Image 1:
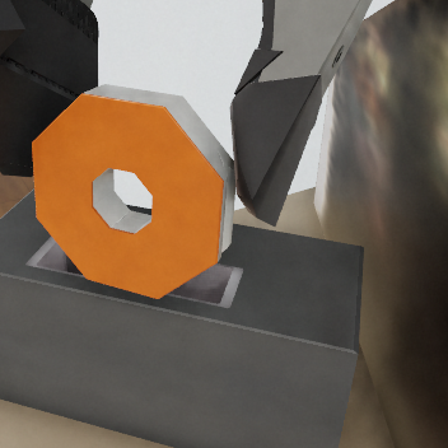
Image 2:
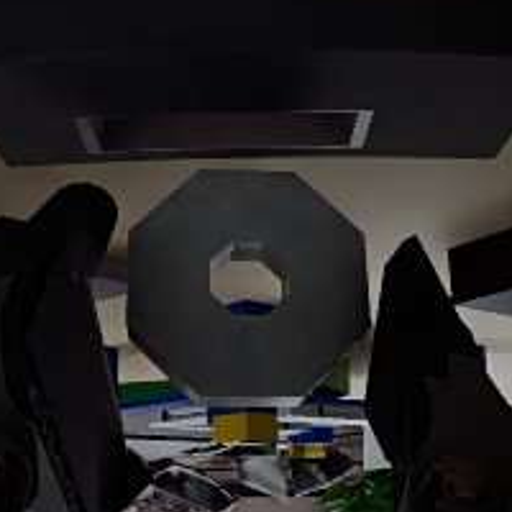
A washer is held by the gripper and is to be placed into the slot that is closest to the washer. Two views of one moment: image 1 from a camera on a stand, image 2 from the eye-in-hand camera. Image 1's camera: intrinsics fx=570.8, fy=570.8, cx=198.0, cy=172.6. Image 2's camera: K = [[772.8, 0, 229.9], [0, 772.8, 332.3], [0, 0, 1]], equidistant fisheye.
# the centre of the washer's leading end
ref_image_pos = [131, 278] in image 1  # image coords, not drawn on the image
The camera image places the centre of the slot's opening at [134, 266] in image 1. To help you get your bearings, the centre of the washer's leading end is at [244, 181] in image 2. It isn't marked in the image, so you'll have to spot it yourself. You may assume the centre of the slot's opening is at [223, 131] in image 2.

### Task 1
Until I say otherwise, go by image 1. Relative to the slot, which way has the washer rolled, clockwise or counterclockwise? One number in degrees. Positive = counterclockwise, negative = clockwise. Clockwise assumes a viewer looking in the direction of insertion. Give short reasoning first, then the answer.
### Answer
Across its leading end, its midline runs from [90, 267] to [173, 290]
Matched to the slot, that would run from [88, 269] to [175, 287]
So it's rolled about 5° clockwise
=> -5

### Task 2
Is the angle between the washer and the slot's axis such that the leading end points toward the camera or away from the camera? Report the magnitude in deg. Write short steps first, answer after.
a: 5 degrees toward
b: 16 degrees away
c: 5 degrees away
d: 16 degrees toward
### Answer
If it were straight, the washer would be seen about 52° from end-on
It's seen about 57° from end-on
Its back end leans 57 - 52 = 5° away from the camera, so its leading end points toward the camera
=> a

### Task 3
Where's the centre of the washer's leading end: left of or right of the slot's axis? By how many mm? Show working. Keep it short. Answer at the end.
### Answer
Leading end at [131, 278], slot at [134, 266]
Gap along the axis ≈ 5.1 mm
Pushed straight in, it lands at [131, 297]
Its miss has a component of 3.9 px left
Scale that way ≈ 4.49 px/mm
Offset = 3.9 / 4.49 = 0.9 mm
=> Left, 0.9 mm

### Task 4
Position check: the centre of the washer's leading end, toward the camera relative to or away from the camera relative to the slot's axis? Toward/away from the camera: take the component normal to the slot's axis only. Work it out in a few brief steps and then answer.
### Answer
Image 1: leading end at [131, 278], slot at [134, 266]
Image 2: leading end at [244, 181], slot at [223, 131]
Let g be the gap along the axis, d the offset away from image 1's camera, and s the offset to the right in image 1
s ≈ -0.9 mm
In image 1 it looks -2.5 mm out along the axis: 0.8 g + 0.6 d = -2.5
In image 2 it looks 9.0 mm out along the axis: 0.9 g - 0.4 d - 0.18 s = 9.0
Solving: g = 5.0 mm, d = -10.8 mm
=> Toward

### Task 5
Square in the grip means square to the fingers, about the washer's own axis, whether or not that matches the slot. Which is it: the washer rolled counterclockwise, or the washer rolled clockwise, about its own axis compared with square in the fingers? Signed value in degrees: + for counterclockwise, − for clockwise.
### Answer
-6

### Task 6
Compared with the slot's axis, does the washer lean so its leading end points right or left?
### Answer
Left
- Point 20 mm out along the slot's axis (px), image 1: [132, 192]
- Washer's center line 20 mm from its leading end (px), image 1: [131, 193]
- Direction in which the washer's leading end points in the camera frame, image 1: [-0.05, 0.92, 0.39]
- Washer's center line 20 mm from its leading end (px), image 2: [247, 286]
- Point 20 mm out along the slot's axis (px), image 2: [225, 243]
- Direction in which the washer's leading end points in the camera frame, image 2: [-0.01, -0.96, 0.28]
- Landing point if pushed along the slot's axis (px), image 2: [244, 155]

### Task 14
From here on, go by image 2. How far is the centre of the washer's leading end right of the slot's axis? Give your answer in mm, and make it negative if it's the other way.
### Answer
3.5

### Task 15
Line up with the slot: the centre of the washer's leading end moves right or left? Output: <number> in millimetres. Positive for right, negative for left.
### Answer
-3.5
